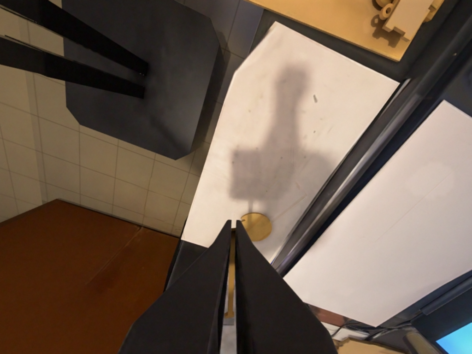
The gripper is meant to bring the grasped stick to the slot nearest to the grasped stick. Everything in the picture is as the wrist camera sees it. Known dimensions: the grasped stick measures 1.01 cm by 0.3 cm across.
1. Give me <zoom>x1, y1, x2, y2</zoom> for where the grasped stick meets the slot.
<zoom>170, 254, 270, 354</zoom>
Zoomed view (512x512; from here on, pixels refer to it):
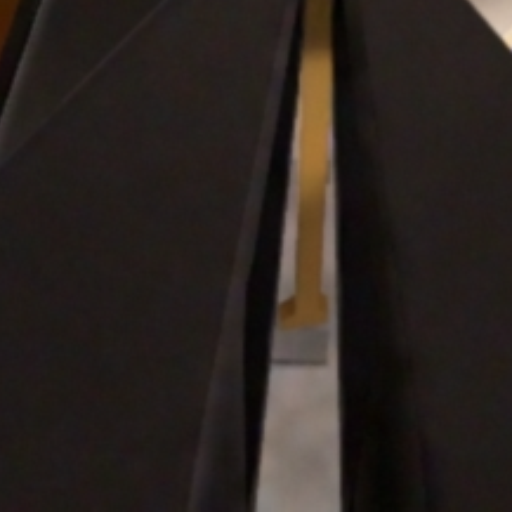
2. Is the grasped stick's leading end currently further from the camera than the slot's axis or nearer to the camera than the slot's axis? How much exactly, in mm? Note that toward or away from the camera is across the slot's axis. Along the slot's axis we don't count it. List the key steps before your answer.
Leading end at (304, 317), slot at (299, 347)
Gap along the axis ≈ 21.3 mm
Pushed straight in, it lands at (300, 374)
Its miss has a component of 27.1 px nearer to the camera
Scale that way ≈ 6.15 px/mm
Offset = 27.1 / 6.15 = 4.4 mm
=> nearer, 4.4 mm
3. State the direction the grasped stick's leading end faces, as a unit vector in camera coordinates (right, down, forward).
[-0.04, 0.93, 0.36]
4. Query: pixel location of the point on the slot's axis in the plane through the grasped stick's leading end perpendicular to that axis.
(303, 290)
